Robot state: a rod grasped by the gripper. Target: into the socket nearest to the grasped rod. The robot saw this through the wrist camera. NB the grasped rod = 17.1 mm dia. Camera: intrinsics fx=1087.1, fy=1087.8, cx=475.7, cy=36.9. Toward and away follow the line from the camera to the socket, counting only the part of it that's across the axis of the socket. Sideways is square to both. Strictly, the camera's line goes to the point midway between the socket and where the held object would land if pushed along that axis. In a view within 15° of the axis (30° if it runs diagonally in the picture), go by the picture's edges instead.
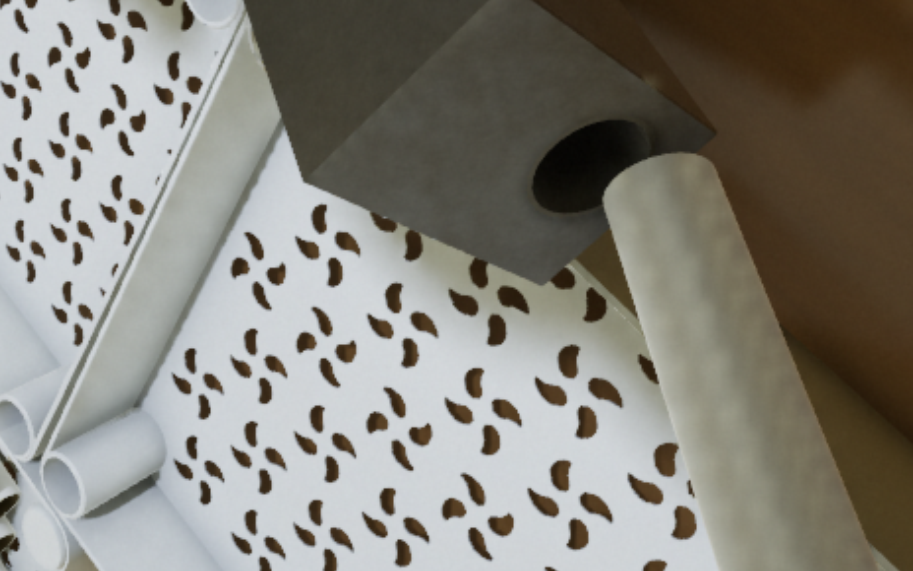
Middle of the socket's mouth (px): (591, 167)
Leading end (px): (659, 188)
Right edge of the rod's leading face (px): (714, 166)
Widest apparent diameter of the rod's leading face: 118 px
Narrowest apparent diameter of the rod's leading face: 62 px
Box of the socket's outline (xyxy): [531, 119, 650, 213]
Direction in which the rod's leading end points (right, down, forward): [-0.18, -0.73, 0.66]
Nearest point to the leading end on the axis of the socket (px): (606, 191)
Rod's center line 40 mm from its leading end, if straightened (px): (813, 424)
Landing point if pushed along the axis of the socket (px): (644, 165)
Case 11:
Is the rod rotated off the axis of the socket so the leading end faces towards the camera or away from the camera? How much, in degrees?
Towards, 2°
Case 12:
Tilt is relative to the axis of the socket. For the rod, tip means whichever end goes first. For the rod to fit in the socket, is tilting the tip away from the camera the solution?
Yes
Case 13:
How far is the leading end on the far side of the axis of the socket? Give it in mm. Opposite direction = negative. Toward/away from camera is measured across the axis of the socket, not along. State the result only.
+6
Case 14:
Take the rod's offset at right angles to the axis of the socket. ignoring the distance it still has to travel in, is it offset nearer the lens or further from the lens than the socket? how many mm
further from the lens, 6 mm
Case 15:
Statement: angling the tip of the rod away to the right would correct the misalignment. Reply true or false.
false
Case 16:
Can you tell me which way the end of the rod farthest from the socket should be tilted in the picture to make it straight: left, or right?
Right
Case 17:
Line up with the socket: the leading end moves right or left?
Left
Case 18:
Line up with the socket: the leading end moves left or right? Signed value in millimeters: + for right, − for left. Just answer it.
-7
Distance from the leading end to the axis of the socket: 9 mm
